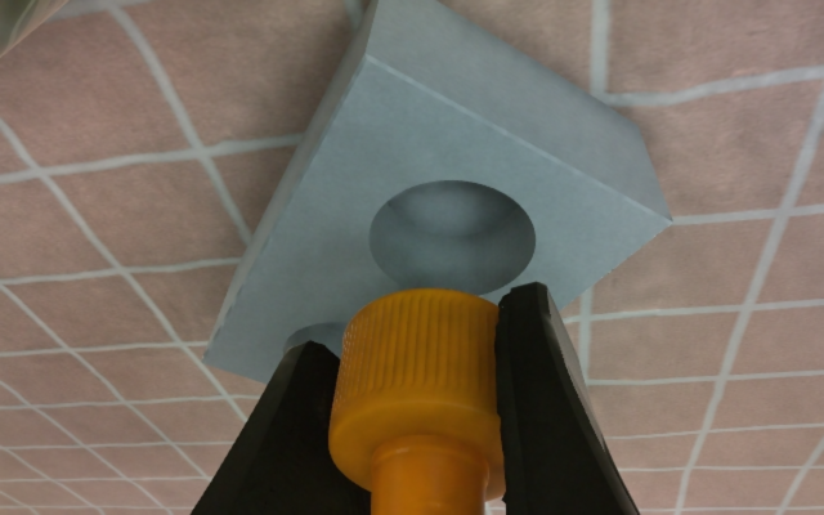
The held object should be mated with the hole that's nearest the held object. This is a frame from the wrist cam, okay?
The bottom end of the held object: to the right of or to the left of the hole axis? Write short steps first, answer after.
Leading end at (435, 352), hole at (451, 245)
Gap along the axis ≈ 24.9 mm
Pushed straight in, it lands at (440, 246)
Its miss has a component of 10.7 px to the left
Scale that way ≈ 5.07 px/mm
Offset = 10.7 / 5.07 = 2.1 mm
So: left

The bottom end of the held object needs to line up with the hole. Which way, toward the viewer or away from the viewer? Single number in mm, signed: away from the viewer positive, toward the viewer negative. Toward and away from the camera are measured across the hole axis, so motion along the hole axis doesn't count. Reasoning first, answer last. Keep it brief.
Leading end at (435, 352), hole at (451, 245)
Gap along the axis ≈ 24.9 mm
Pushed straight in, it lands at (440, 246)
Its miss has a component of 1.1 px away from the viewer
Scale that way ≈ 3.56 px/mm
Offset = 1.1 / 3.56 = 0.3 mm
So: -0.3

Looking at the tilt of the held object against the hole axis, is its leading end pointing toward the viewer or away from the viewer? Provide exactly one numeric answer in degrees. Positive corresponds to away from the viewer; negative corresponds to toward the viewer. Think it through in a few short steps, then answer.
If it were straight, the held object would be seen about 56° from end-on
It's seen about 51° from end-on
Its back end leans 56 - 51 = 5° toward the viewer, so its leading end points away from the viewer
So: 5

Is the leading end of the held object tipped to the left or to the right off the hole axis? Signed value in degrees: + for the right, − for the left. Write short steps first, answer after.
Leading end at (435, 352)
20 mm back along its center line: (427, 463)
If it were straight, that would be at (430, 469)
The difference has a component of 2.6 px to the left
At about 7.03 px/mm, that's 2.6 / 7.03 = 0.4 mm
Its back end leans asin(0.4 / 20) = 1° that way, so its leading end points to the right
So: 1
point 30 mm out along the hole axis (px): (447, 377)
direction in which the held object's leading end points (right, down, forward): [0.09, -0.67, 0.74]
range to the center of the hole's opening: 11.2 cm
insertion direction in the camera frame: [0.07, -0.72, 0.69]
